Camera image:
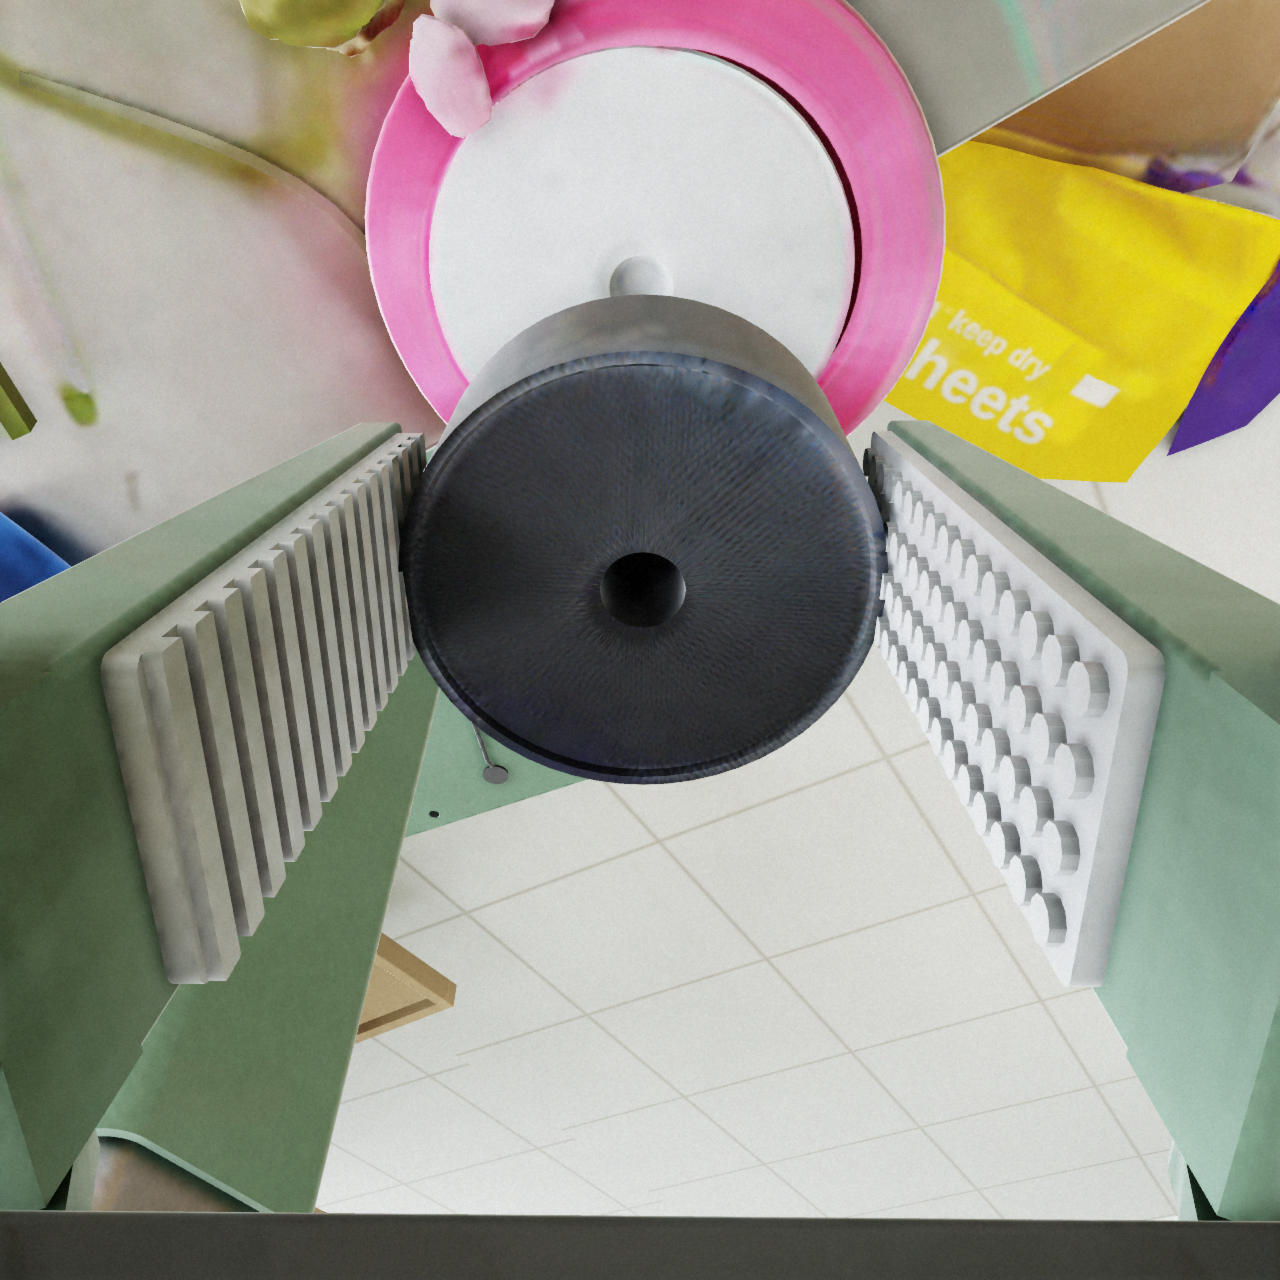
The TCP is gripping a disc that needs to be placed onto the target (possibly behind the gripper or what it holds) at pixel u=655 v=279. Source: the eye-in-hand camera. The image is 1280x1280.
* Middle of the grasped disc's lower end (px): (643, 506)
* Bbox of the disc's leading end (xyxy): [438, 294, 848, 677]
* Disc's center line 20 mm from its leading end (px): (642, 581)
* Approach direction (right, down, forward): [0.01, -0.64, 0.76]
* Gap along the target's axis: 0.0330 m
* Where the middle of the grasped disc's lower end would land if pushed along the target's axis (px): (645, 386)
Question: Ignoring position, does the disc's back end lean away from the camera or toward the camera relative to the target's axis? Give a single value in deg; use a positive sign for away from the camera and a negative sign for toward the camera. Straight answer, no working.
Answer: -9
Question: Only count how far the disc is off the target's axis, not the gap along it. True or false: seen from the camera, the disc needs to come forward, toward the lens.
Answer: True
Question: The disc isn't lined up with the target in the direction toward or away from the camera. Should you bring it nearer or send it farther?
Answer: Nearer
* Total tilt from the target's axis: 9 deg
